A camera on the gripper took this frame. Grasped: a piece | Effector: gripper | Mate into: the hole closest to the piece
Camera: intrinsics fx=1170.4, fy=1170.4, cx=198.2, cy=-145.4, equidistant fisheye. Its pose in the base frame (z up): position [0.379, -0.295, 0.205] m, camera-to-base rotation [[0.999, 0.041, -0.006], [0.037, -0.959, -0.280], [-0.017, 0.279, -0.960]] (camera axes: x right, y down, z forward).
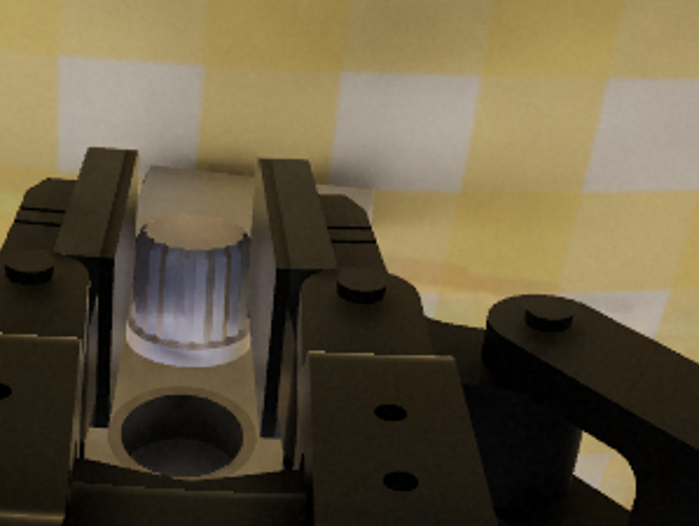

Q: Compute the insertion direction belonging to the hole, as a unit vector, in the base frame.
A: [0.00, -1.00, 0.00]
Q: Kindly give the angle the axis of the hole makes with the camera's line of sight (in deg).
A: 45
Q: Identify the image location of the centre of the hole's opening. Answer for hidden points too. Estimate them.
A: (182, 434)
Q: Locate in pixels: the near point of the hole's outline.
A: (180, 477)
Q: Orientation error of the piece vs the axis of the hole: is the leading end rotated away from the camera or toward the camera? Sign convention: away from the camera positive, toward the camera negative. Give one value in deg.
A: -13
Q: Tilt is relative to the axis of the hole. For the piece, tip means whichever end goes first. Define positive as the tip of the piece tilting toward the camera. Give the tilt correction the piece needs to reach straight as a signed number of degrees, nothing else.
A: -13
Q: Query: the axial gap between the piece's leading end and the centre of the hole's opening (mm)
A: 19.4
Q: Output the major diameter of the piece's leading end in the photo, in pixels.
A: 124
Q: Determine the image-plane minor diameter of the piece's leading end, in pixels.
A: 54
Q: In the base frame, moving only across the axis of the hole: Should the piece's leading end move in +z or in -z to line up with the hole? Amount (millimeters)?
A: 0.4 mm -z
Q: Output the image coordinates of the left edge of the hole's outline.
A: (120, 431)
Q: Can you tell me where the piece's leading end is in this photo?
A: (188, 338)
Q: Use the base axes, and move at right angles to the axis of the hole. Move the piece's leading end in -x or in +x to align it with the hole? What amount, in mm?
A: 0.3 mm -x
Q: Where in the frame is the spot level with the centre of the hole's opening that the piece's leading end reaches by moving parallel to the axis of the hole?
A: (184, 436)
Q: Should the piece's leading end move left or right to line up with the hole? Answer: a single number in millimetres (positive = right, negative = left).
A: -0.3
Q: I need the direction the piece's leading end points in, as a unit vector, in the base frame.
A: [-0.01, -0.97, 0.23]
